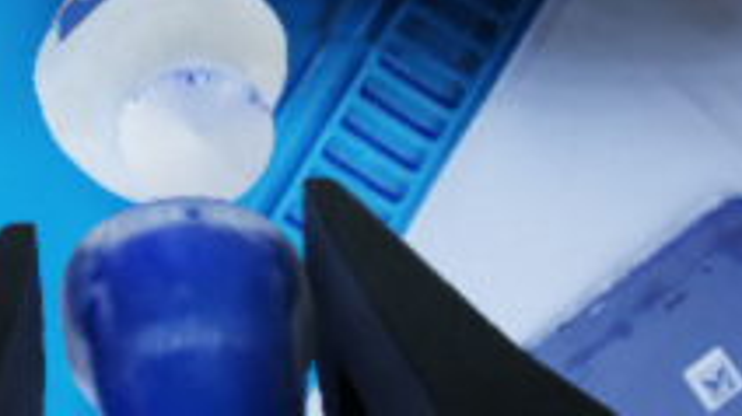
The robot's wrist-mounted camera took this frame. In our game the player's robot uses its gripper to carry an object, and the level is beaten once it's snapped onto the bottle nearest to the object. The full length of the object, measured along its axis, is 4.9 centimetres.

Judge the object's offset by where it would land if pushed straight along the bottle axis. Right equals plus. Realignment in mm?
4 mm
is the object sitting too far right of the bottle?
no
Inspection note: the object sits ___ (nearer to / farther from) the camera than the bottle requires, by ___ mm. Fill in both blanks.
Farther from, 5 mm
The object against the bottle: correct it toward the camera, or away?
toward the camera
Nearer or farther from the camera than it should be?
farther
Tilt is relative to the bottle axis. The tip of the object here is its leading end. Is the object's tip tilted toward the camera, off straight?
Yes.
